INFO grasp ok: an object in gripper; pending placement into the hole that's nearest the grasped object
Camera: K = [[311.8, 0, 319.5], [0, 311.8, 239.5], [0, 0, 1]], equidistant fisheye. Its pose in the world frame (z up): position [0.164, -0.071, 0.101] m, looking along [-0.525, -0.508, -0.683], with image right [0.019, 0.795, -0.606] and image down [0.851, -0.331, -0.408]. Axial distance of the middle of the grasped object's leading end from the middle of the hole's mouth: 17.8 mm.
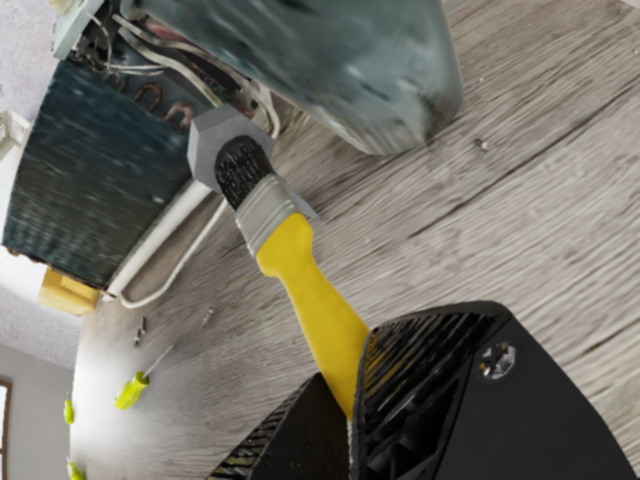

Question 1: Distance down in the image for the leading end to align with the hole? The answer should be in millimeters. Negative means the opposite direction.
4.2
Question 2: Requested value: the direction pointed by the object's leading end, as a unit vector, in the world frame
[-0.89, -0.44, 0.15]
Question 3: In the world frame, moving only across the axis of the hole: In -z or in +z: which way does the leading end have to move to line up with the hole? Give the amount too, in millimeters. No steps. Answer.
-z, 4.5 mm
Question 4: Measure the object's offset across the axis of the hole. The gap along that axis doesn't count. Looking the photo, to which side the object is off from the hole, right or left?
Left
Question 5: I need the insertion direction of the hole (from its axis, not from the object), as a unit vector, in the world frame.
[-0.84, -0.55, 0.00]
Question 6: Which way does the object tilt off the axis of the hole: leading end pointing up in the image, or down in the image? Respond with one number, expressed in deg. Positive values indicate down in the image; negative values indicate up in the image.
-11
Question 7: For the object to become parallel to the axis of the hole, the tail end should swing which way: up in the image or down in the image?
Up
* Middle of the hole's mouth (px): (234, 158)
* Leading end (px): (237, 162)
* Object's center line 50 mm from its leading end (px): (272, 226)
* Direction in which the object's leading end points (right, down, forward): [-0.46, -0.67, 0.59]
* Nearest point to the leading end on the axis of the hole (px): (242, 169)
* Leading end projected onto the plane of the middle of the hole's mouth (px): (230, 152)
